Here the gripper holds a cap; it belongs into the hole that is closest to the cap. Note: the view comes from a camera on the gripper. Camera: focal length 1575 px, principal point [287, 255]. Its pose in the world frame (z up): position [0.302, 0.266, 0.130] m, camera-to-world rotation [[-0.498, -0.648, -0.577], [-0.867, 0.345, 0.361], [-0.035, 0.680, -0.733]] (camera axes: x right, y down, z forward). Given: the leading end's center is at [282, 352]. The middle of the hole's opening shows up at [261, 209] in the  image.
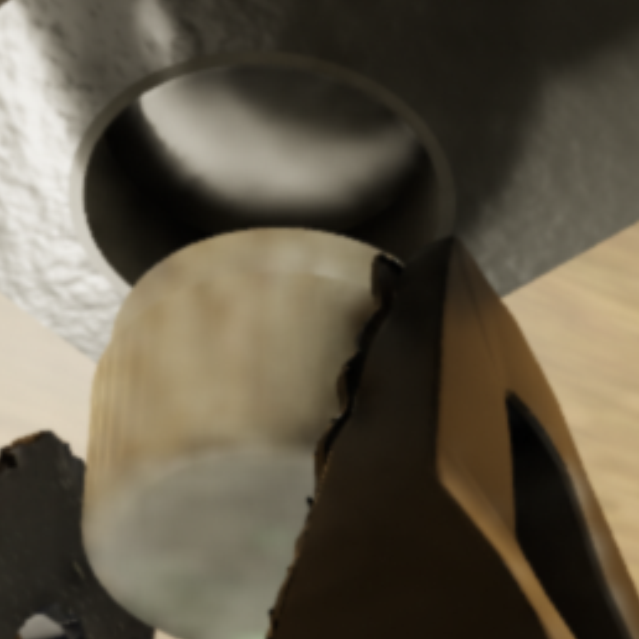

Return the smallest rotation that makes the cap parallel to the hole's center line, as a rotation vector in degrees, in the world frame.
[0, 0, 0]
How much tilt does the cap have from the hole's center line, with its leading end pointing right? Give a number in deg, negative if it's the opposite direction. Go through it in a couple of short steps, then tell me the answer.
Leading end at [282, 352]
20 mm back along its center line: [275, 545]
If it were straight, that would be at [273, 545]
The difference has a component of 2.6 px right
At about 13.3 px/mm, that's 2.6 / 13.3 = 0.2 mm
Its tail end leans asin(0.2 / 20) = 1° that way, so its leading end points left
=> -1
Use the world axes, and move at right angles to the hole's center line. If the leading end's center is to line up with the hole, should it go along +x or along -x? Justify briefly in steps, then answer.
Move right ≈ -2.6 mm, along [-0.54, -0.84, 0.00]
Move farther from the camera ≈ -4.9 mm, along [-0.84, 0.54, 0.00]
x: -2.6 × -0.54 + -4.9 × -0.84 = 5.5 mm
=> +x
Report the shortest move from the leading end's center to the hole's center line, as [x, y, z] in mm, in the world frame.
[5.6, -0.5, 0.0]
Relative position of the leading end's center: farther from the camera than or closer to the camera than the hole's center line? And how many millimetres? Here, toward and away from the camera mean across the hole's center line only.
4.9 mm farther
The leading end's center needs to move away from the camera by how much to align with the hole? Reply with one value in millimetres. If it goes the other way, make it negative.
-4.9
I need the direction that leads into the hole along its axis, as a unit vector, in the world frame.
[0.00, 0.00, -1.00]
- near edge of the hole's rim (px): [268, 63]
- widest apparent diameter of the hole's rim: 357 px
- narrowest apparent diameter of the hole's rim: 269 px
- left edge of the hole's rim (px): [82, 198]
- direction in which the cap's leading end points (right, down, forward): [0.03, -0.68, 0.73]
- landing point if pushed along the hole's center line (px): [287, 252]
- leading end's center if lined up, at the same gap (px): [254, 309]
